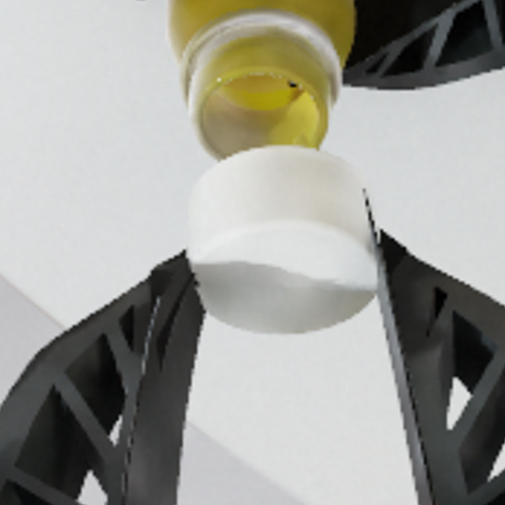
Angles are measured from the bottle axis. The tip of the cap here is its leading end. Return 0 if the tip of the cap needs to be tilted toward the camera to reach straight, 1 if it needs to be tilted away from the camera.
1
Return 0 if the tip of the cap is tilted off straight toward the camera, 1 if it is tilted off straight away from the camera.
0
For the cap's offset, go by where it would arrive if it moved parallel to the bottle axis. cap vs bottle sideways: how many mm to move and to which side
2.9 mm, left
